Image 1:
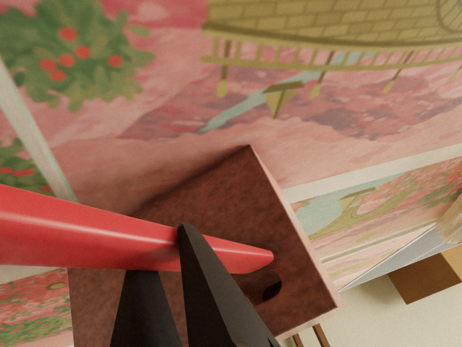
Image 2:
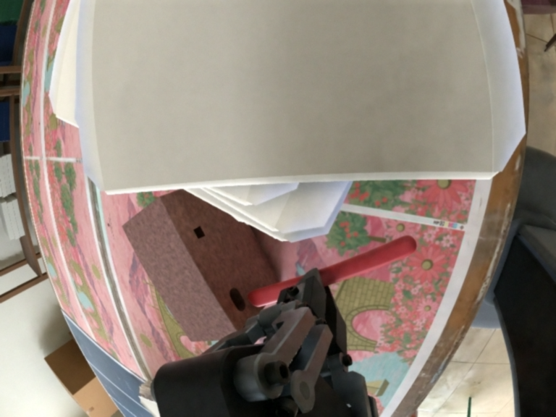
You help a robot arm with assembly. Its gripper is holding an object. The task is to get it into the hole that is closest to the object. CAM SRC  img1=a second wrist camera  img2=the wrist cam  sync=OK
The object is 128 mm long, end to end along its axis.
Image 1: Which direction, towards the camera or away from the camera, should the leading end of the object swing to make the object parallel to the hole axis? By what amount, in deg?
away, 1 deg
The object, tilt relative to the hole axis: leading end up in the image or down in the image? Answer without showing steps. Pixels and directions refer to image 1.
up
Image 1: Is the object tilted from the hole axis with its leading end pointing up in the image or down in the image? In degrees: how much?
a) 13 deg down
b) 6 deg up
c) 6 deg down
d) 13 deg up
b
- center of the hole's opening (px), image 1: (257,288)
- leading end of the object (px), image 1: (261,263)
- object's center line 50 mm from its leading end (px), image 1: (195,253)
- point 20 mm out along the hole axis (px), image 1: (240,283)
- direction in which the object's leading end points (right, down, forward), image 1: [0.42, 0.30, 0.86]
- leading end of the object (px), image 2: (249,300)
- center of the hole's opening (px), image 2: (237,299)
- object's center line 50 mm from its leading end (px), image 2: (302,284)
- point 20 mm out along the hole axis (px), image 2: (258,295)
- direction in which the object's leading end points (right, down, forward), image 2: [-0.75, 0.42, 0.51]
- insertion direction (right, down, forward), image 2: [-0.82, 0.36, 0.45]
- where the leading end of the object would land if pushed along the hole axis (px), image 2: (246,301)
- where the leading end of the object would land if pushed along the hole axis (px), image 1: (264,264)
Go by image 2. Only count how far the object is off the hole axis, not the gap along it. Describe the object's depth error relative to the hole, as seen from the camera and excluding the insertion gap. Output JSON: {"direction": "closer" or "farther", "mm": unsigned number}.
{"direction": "farther", "mm": 9}
